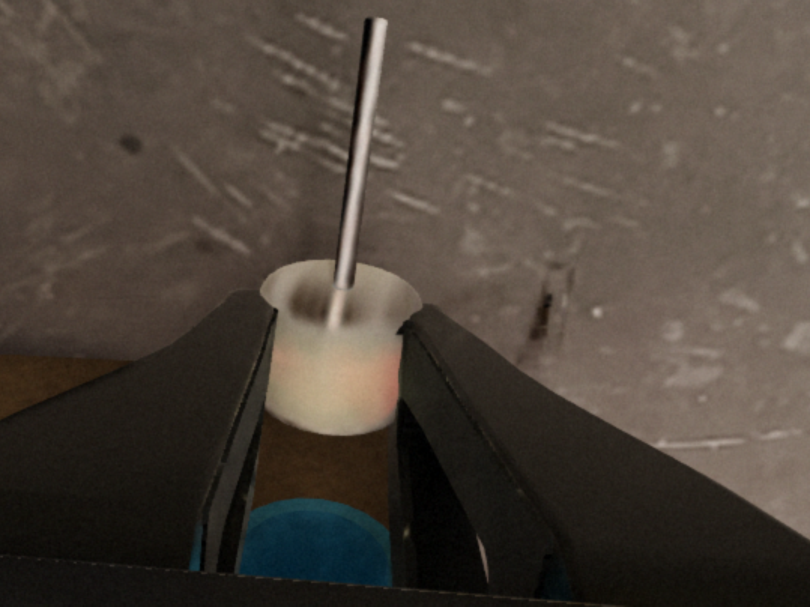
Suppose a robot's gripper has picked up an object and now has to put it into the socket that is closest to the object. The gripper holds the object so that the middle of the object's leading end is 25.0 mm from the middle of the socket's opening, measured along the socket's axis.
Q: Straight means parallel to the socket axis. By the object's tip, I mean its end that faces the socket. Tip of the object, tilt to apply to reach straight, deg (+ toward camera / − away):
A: -7°
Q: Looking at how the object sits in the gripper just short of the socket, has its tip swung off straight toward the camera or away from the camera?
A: Its tip has swung 7° toward the camera.
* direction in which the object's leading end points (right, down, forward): [-0.12, 0.95, 0.30]
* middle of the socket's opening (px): (312, 564)
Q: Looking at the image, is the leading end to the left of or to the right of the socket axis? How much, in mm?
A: left, 0.5 mm
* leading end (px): (329, 399)
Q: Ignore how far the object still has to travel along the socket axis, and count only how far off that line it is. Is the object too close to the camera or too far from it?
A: Too far
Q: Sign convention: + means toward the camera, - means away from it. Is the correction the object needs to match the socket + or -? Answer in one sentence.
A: The correction is +.
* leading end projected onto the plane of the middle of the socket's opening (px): (310, 554)
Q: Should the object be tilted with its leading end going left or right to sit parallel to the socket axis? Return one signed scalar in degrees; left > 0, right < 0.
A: 0
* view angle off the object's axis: 61°
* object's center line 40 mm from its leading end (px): (368, 81)
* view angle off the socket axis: 46°
